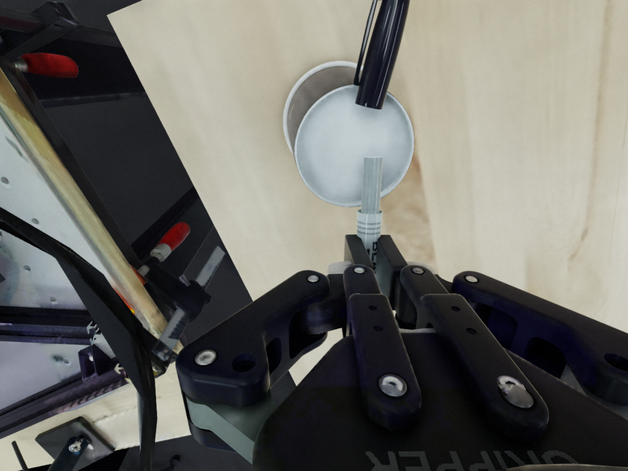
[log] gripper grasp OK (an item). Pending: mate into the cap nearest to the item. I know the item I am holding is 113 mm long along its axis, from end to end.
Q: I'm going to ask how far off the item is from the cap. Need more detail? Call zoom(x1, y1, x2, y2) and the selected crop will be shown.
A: zoom(320, 70, 490, 240)
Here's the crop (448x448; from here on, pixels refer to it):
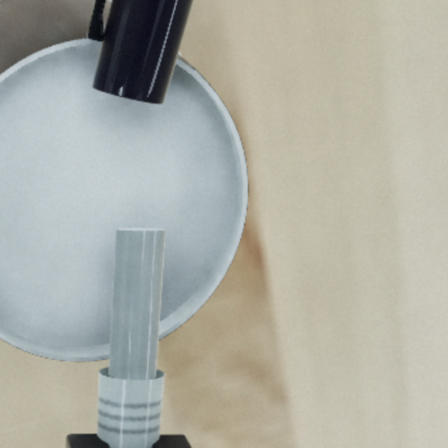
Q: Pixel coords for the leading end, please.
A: (140, 229)
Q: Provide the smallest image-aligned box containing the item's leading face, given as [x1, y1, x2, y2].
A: [115, 227, 165, 230]
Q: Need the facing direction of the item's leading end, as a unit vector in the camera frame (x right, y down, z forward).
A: [0.00, -0.95, -0.30]
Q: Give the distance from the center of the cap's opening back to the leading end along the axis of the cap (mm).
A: 20.8
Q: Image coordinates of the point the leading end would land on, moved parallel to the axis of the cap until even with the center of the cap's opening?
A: (175, 108)
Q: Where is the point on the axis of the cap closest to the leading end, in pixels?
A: (95, 215)
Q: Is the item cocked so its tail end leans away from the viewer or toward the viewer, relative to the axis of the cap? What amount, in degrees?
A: 8° toward
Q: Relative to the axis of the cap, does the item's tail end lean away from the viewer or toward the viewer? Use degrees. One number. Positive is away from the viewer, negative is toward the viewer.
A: -8
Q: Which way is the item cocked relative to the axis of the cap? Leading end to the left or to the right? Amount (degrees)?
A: 13° left
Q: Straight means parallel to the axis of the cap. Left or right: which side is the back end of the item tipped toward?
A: Right
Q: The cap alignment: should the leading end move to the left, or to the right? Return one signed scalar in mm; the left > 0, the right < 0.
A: 8.6
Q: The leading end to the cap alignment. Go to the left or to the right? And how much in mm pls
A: 8.6 mm left
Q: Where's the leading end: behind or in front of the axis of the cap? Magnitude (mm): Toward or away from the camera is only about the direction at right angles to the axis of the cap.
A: Can't tell exactly from this view: somewhere between 11.0 mm in front and 4.0 mm behind. A closer look or another angle would help.
